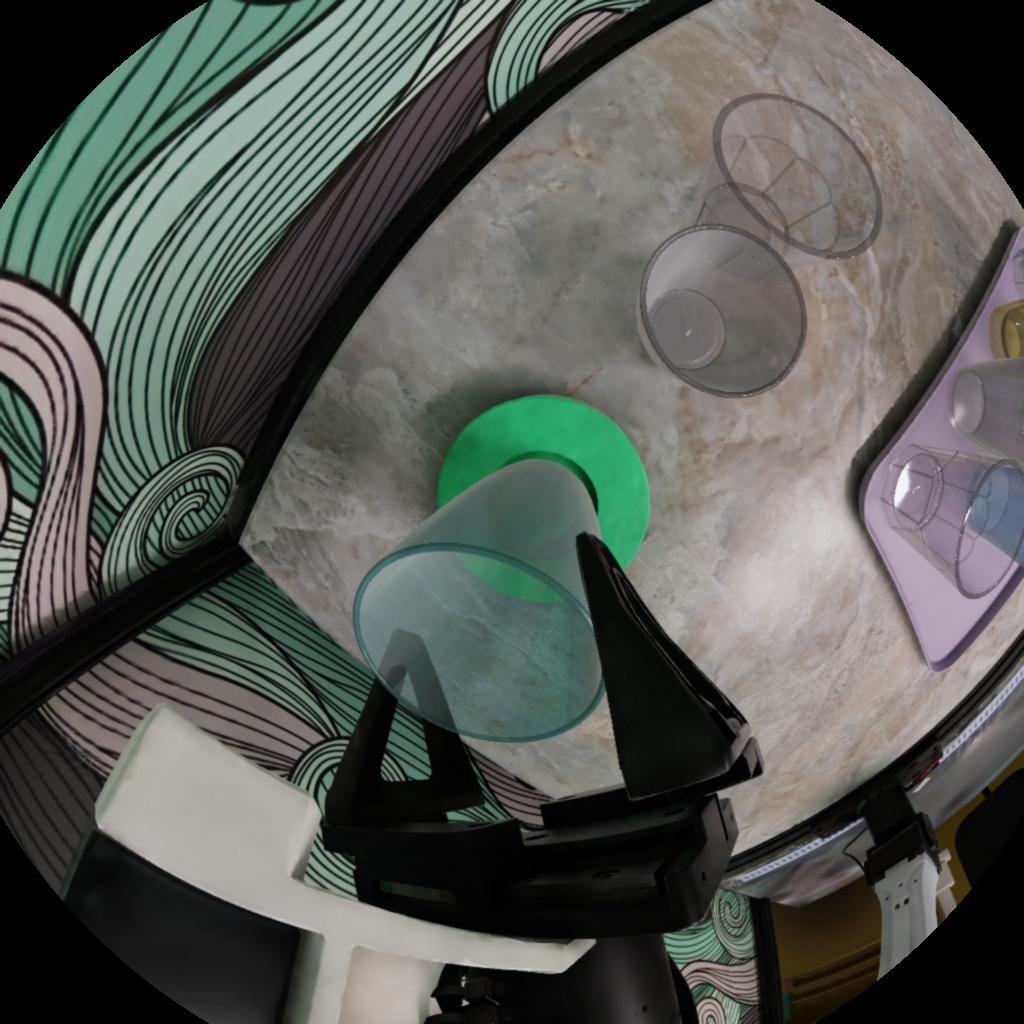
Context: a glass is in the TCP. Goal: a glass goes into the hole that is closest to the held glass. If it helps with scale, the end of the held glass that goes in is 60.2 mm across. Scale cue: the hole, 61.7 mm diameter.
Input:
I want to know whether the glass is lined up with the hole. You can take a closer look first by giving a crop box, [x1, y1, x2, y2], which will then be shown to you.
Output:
[390, 290, 790, 690]
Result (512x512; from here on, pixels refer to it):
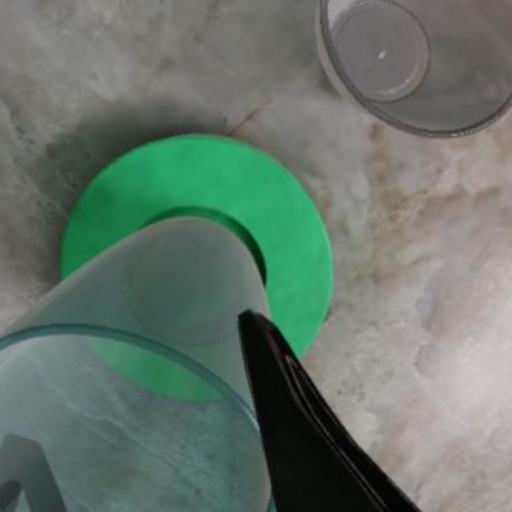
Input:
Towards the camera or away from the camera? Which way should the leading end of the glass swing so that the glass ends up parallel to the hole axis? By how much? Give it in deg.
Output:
Away, 6°
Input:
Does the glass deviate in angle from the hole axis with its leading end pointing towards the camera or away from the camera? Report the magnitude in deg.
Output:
Towards, 6°
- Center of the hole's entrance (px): (192, 278)
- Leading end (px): (190, 281)
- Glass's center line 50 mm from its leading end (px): (165, 341)
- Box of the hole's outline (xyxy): [121, 205, 266, 345]
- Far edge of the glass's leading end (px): (169, 335)
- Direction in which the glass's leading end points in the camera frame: [0.22, -0.40, 0.89]
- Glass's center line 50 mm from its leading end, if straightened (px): (171, 328)
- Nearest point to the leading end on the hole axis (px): (191, 280)
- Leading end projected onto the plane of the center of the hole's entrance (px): (191, 278)
